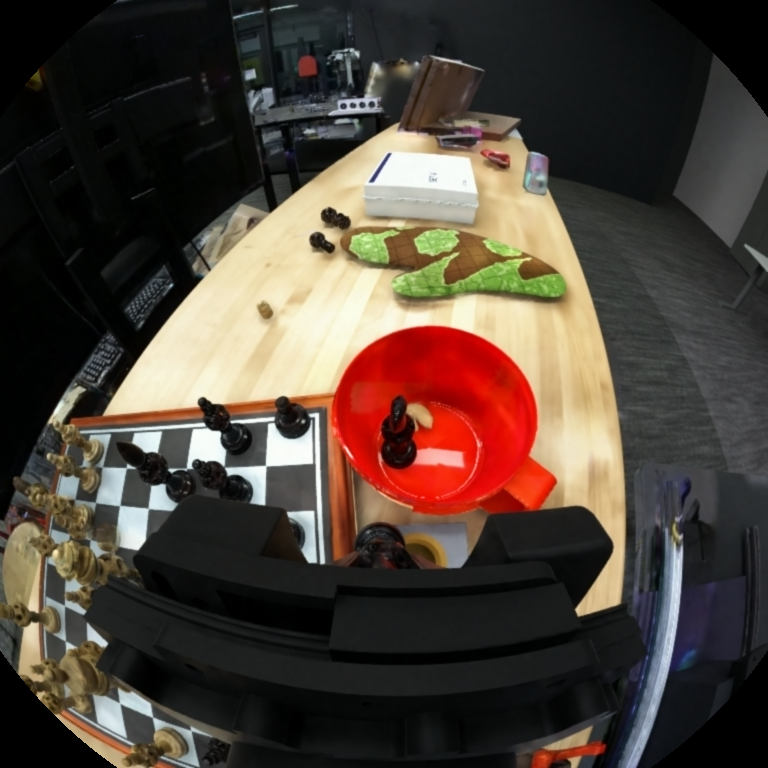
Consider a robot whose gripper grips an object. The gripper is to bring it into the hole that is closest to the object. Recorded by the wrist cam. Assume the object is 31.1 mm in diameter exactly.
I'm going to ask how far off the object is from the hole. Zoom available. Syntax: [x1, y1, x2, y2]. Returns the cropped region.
[280, 460, 490, 670]
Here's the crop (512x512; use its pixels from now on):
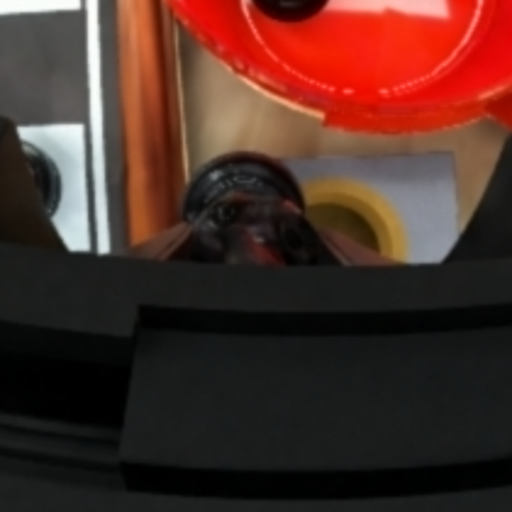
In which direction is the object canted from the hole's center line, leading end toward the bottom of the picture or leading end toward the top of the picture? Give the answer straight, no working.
up
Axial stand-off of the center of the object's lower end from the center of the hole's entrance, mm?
Hard to tell when looking along the axis: roughly 0 to 15 mm. A side view would settle it.
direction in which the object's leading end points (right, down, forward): [-0.05, 0.30, 0.95]
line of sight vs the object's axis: 12 deg
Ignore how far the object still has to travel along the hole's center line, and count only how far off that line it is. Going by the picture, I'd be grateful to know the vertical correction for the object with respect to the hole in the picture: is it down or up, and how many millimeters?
Down, 10.4 mm
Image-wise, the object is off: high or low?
High
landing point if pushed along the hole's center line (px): (245, 214)
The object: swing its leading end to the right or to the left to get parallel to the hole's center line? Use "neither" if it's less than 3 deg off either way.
right
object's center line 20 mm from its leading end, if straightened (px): (240, 201)
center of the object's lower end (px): (243, 210)
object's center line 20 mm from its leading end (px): (246, 227)
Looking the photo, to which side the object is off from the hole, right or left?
Left
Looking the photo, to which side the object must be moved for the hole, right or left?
Right
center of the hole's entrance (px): (330, 251)
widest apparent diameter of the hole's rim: 125 px
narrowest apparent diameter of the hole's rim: 118 px
